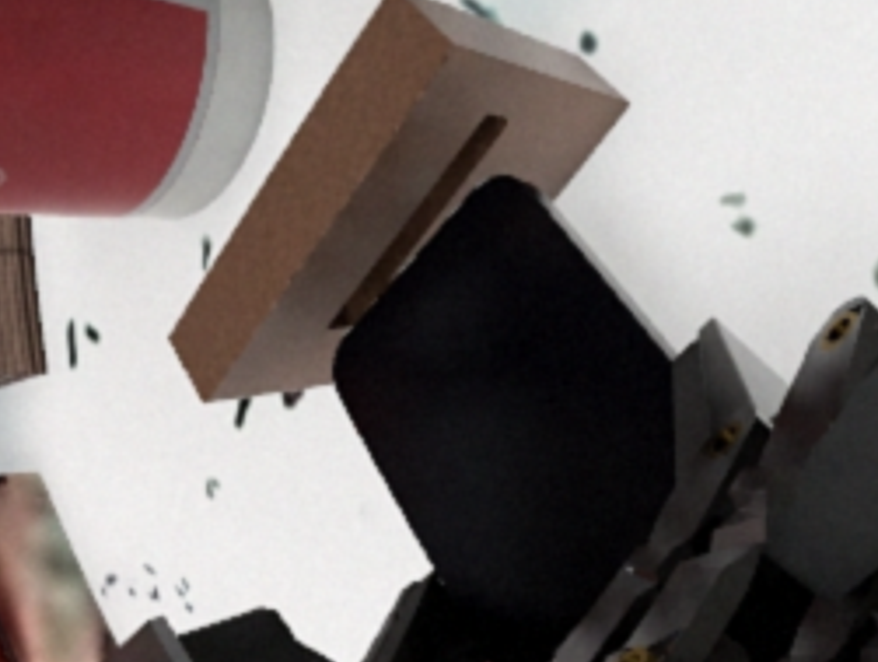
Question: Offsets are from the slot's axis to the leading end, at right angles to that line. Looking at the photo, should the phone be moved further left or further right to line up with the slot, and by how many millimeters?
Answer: Further right, 6 mm

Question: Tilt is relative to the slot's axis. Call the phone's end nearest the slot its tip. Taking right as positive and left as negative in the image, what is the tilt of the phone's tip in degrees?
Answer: 4°

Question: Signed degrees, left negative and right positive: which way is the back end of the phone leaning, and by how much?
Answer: -4°

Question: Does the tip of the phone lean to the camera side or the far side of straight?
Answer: It leans to the far side, by 7°.

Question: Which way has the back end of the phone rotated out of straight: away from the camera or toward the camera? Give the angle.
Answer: Toward the camera, 7°

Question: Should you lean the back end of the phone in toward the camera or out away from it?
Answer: away

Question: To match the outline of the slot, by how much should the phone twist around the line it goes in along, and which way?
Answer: Anticlockwise, 5°.

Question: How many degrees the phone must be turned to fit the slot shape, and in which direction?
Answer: 5° counterclockwise

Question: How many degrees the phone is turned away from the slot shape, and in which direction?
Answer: 5° clockwise
